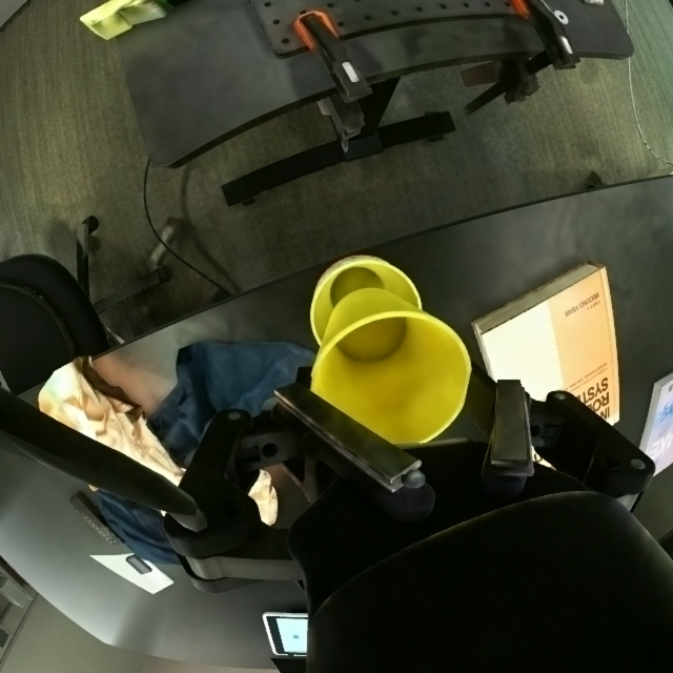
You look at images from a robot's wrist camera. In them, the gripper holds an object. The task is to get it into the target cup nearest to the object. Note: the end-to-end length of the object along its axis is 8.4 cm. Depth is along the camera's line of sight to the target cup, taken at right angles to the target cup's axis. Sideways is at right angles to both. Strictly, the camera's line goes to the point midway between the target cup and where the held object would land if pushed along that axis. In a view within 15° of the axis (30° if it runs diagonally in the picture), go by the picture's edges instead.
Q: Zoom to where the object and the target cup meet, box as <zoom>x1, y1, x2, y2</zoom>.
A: <zoom>280, 240, 480, 440</zoom>
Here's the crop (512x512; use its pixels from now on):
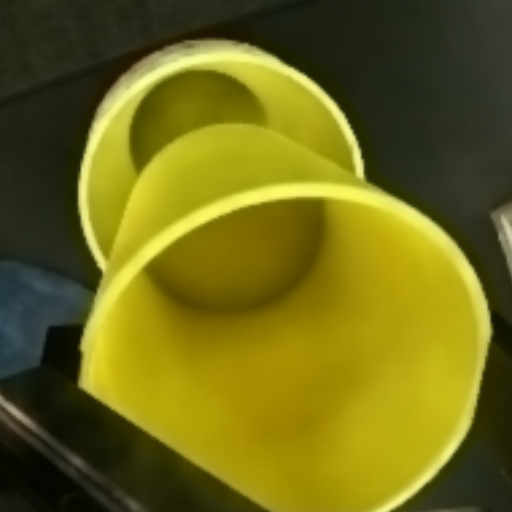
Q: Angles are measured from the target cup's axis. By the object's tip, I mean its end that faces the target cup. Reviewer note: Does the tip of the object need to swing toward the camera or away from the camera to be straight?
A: The tip needs to swing 4.6° away from the camera.
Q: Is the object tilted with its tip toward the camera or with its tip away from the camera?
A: It's tilted 4.6° with its tip toward the camera.
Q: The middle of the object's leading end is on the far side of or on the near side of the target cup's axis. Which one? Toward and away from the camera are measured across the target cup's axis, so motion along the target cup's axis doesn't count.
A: far side
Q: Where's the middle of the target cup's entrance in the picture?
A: [224, 197]
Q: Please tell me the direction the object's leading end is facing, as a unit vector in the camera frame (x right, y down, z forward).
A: [-0.05, -0.39, 0.92]
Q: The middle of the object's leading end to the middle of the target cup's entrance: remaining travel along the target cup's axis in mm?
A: Can't tell exactly at this size: about 0 to 6 mm. A closer look would settle it.
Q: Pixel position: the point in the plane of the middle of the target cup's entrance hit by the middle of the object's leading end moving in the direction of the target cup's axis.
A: [227, 218]
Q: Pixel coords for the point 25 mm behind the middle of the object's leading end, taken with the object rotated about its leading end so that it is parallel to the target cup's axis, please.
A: [240, 252]
